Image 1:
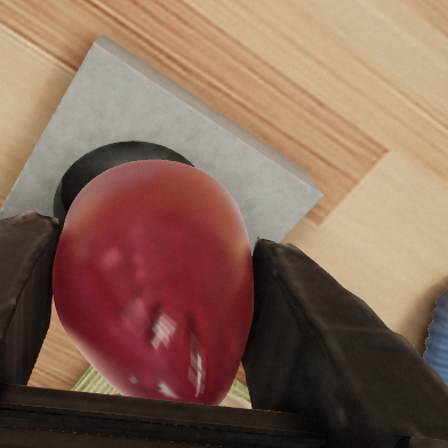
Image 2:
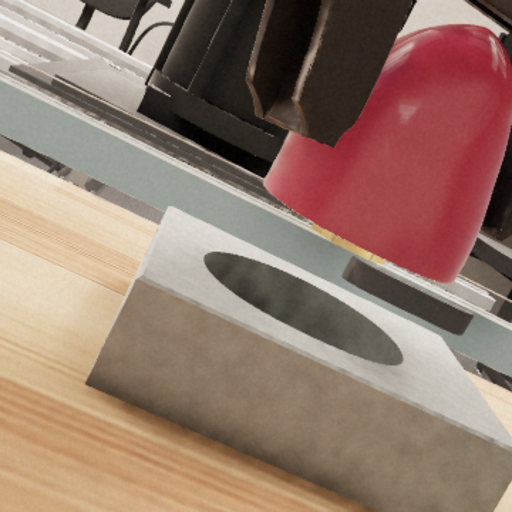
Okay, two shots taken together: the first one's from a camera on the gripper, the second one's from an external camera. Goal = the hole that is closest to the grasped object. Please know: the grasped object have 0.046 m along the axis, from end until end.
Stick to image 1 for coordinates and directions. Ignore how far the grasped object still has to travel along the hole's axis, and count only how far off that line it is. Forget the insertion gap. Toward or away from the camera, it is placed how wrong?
Too much toward the camera

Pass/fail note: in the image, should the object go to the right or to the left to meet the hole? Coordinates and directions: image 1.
To the left
